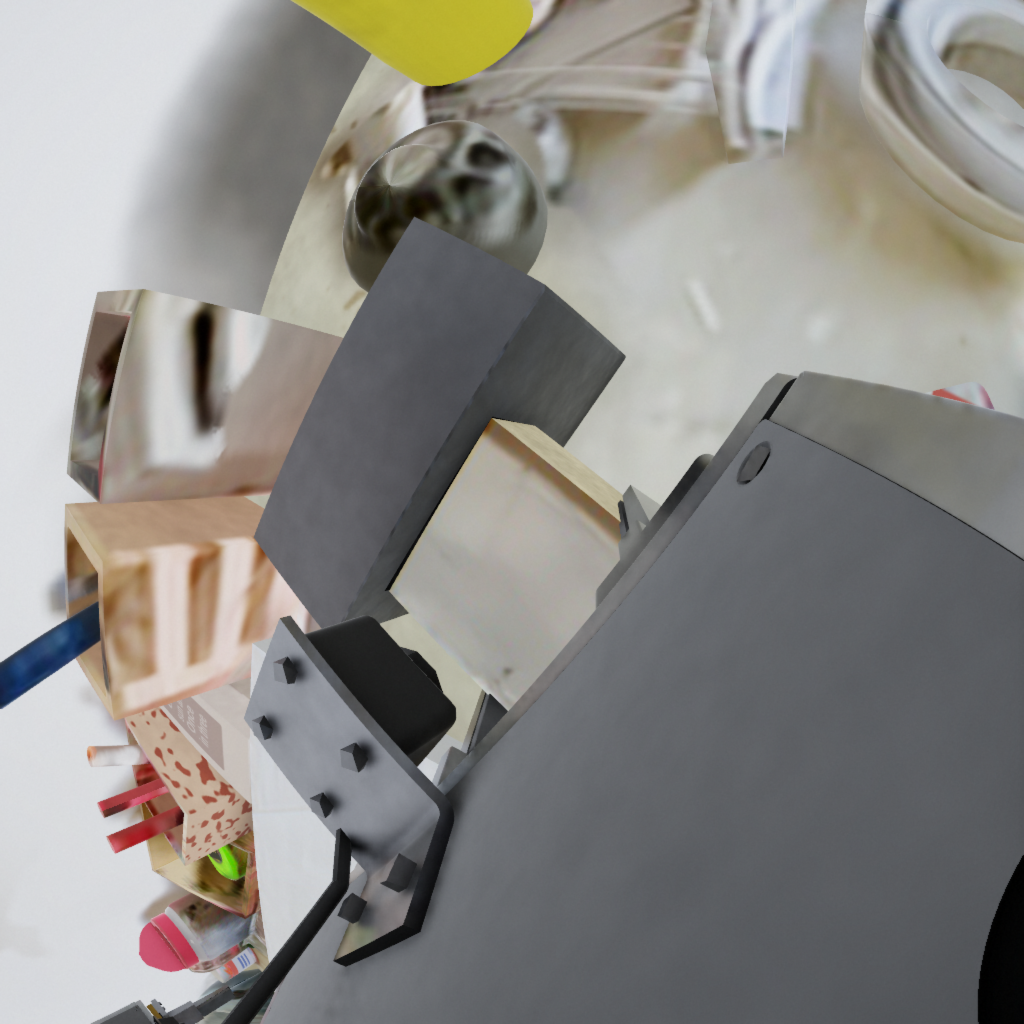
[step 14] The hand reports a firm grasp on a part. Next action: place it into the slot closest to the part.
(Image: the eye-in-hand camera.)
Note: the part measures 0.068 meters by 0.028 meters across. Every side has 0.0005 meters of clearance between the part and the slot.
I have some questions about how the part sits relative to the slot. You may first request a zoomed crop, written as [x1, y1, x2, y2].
[350, 320, 690, 660]
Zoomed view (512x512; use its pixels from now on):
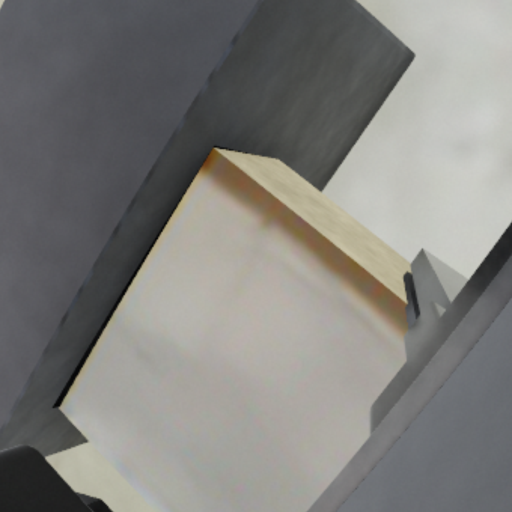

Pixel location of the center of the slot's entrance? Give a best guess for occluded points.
(163, 284)

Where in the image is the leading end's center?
(166, 284)

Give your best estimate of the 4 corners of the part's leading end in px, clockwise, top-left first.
(213, 147), (278, 159), (133, 386), (58, 408)

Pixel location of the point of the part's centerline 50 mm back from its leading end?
(337, 440)

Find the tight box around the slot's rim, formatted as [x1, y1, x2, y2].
[51, 145, 277, 408]

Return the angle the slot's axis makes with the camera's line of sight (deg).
66.5°

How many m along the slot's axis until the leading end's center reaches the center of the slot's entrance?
0.001 m

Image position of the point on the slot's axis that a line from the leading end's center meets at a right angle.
(166, 286)

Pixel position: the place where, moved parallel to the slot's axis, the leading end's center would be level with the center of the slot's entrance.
(163, 281)

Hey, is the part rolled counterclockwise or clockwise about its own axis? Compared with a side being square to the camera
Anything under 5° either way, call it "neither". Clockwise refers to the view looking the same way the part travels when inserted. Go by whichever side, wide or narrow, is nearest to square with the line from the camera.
Counterclockwise

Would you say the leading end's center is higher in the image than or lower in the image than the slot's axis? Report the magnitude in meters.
0.000 m

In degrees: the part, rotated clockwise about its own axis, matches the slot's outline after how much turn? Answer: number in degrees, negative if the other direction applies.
1.5

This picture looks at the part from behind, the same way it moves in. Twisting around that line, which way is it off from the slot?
Counterclockwise.

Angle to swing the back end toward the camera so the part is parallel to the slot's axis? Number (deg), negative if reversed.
-0.7
